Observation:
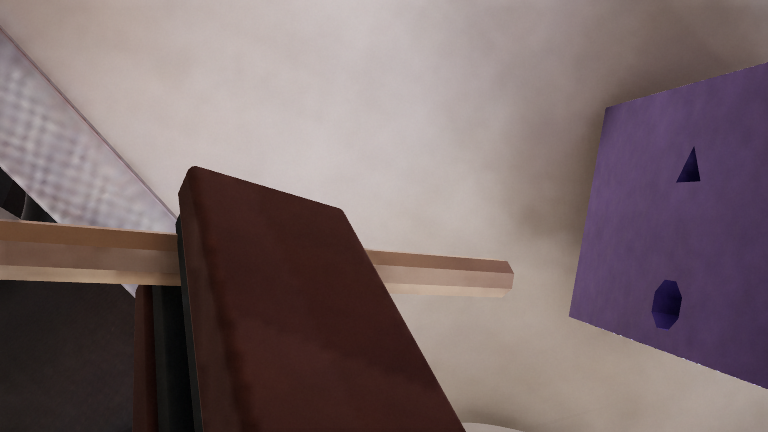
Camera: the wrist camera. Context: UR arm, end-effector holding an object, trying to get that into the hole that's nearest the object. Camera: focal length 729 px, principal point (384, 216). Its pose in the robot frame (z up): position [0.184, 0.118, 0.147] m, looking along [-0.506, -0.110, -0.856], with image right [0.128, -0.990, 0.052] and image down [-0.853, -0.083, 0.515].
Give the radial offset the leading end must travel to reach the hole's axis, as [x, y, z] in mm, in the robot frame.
[4.0, -0.5, 5.5]

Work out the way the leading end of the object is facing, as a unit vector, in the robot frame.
[-0.32, -0.81, -0.49]

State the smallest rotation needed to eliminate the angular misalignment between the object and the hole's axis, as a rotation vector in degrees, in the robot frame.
[-29, 3, 14]

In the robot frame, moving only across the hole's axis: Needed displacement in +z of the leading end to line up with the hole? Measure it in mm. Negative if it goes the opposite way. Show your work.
Move down in the image ≈ -0.4 mm, along [-0.83, 0.09, 0.54]
Move away from the camera ≈ -6.8 mm, along [-0.54, 0.06, -0.84]
z: -0.4 × 0.54 + -6.8 × -0.84 = 5.5 mm
=> +5.5

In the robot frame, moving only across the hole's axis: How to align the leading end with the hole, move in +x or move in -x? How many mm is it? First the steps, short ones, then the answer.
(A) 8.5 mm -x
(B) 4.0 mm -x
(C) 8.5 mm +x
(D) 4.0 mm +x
Move down in the image ≈ -0.4 mm, along [-0.83, 0.09, 0.54]
Move away from the camera ≈ -6.8 mm, along [-0.54, 0.06, -0.84]
x: -0.4 × -0.83 + -6.8 × -0.54 = 4.0 mm
=> D

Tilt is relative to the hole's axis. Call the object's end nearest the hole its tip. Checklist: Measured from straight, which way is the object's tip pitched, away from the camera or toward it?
The tip is pitched 32° away from the camera.

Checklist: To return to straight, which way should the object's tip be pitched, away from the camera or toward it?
The tip should be pitched 32° toward the camera.

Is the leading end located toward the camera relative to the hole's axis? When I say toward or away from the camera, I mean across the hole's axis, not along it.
no
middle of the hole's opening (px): (666, 304)
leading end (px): (498, 278)
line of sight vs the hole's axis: 59 deg
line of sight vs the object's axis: 39 deg
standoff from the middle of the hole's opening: 27.6 mm
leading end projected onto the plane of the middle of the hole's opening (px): (644, 303)
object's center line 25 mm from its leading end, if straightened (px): (356, 253)
